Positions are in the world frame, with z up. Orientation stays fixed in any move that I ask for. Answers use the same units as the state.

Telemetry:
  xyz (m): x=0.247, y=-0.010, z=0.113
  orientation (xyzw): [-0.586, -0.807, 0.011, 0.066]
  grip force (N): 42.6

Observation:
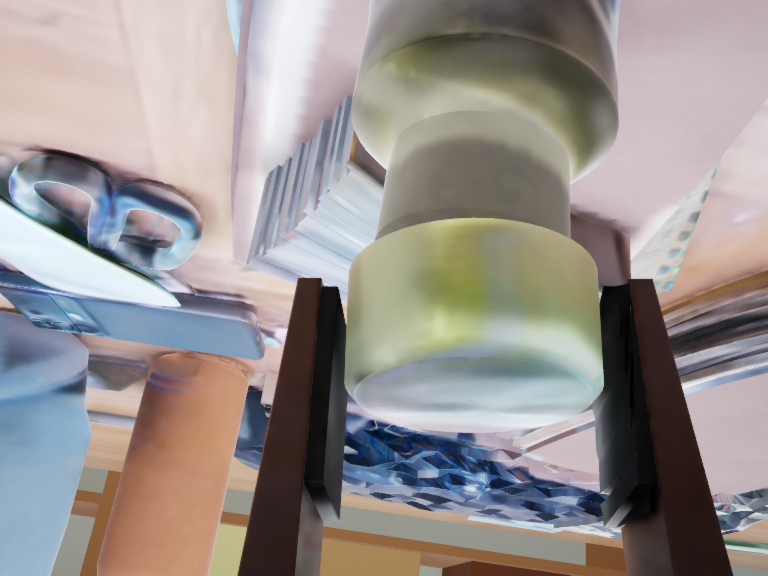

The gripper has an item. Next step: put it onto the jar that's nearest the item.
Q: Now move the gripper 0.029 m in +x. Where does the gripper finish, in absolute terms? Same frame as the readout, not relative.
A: x=0.276, y=-0.010, z=0.113

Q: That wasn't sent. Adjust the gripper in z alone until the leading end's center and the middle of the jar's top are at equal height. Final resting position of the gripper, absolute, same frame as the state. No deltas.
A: x=0.247, y=-0.010, z=0.106

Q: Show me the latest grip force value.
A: 42.6 N
